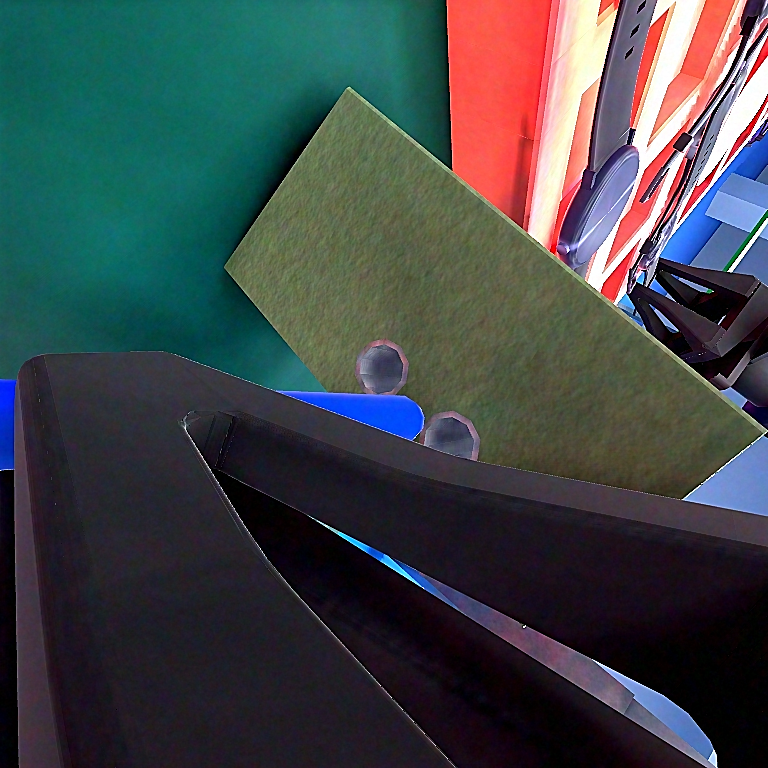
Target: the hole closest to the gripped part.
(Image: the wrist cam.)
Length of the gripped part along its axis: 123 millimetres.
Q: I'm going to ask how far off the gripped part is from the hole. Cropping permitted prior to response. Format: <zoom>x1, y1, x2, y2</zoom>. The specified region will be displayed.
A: <zoom>310, 330, 480, 500</zoom>
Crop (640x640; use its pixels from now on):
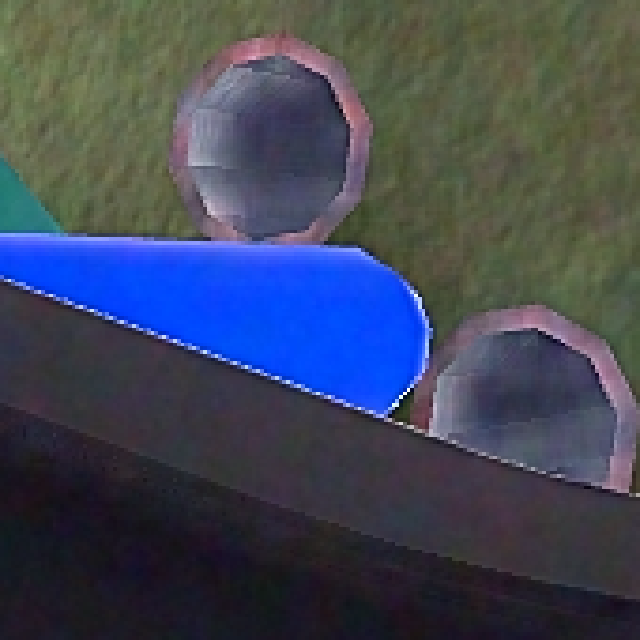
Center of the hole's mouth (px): (520, 427)
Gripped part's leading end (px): (381, 338)
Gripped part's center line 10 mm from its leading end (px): (222, 340)
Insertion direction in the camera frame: [0.46, 0.04, 0.89]
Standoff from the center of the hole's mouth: 9 mm
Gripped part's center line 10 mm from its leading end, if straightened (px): (275, 345)
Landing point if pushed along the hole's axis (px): (459, 333)
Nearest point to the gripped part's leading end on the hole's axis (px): (447, 441)
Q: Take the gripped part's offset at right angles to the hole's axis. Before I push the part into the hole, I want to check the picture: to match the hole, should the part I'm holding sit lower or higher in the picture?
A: lower
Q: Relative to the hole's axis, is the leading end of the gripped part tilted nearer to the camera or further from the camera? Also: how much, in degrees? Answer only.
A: Nearer, 14.7°
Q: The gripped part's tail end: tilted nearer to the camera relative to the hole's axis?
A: No
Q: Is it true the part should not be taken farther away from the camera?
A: Yes
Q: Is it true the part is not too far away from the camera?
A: No
